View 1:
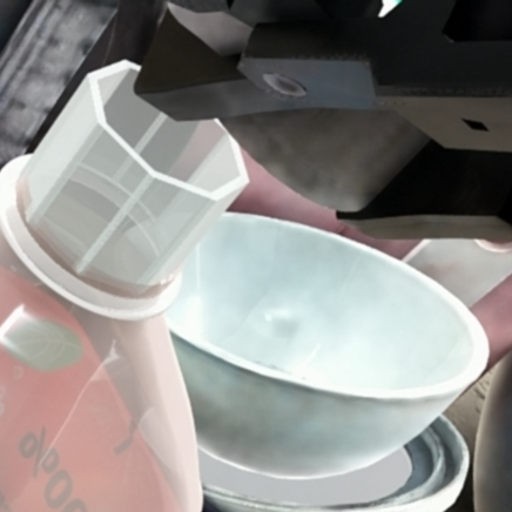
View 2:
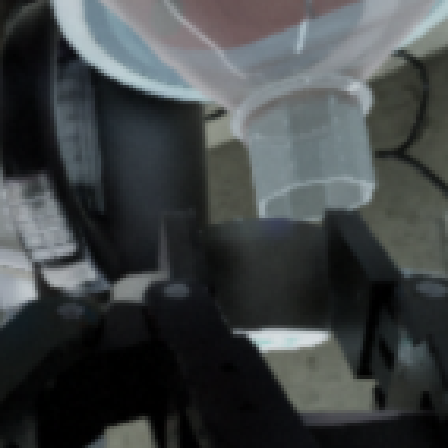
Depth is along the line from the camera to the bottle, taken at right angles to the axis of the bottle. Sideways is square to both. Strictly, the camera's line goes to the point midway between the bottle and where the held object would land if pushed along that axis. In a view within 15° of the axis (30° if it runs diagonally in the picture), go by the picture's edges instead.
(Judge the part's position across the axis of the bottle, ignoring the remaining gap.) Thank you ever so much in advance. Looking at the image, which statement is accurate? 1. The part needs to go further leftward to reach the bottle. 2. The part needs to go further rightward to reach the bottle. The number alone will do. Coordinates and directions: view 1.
1
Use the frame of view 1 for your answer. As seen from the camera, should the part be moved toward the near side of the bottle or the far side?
near
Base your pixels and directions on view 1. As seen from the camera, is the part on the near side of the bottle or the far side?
far
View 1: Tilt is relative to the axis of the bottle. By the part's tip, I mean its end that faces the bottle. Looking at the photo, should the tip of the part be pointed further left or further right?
It should be pointed further right.
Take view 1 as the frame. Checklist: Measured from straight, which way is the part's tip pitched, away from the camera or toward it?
The tip is pitched 3° toward the camera.
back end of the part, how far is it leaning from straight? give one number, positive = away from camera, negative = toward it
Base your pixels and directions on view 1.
+3°
